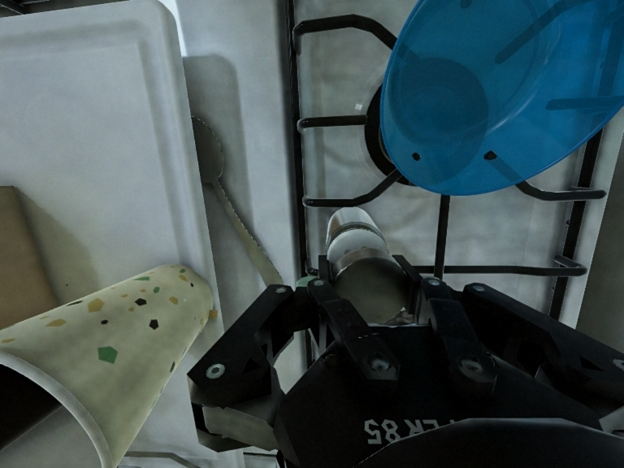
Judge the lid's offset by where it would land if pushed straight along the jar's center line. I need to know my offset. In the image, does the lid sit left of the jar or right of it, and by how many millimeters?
Right of it, 1.3 mm
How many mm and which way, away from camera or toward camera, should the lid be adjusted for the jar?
10.3 mm toward the camera.
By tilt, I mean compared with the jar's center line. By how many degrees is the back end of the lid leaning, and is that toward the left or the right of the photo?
5.1°, toward the right.
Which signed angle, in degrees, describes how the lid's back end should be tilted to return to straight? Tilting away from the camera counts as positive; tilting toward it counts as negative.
-5.2°
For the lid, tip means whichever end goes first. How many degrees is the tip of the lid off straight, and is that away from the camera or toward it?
5.2°, toward the camera
